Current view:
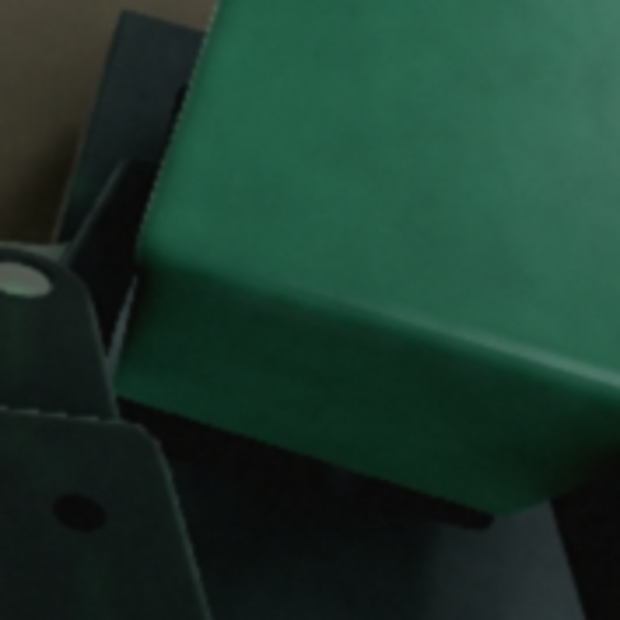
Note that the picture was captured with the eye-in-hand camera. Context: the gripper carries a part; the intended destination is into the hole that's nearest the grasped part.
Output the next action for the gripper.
Tilt the part's back end 6 degrees right and 2 degrees up in the image, pivoting on its bottom. Turn it 5 degrees counterclockwise, as seen from its back end. Then push it straight in.
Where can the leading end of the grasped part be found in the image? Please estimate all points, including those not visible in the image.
(352, 260)
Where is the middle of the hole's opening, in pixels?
(325, 291)
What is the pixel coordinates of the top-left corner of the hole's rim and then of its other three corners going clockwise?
(179, 81), (504, 172), (493, 534), (97, 441)
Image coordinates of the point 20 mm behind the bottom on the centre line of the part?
(393, 201)
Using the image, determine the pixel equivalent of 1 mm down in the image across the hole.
7.3
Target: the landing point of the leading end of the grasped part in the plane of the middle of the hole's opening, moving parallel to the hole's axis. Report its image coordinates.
(326, 288)
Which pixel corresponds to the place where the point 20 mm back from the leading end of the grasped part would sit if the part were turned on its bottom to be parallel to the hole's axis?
(411, 196)
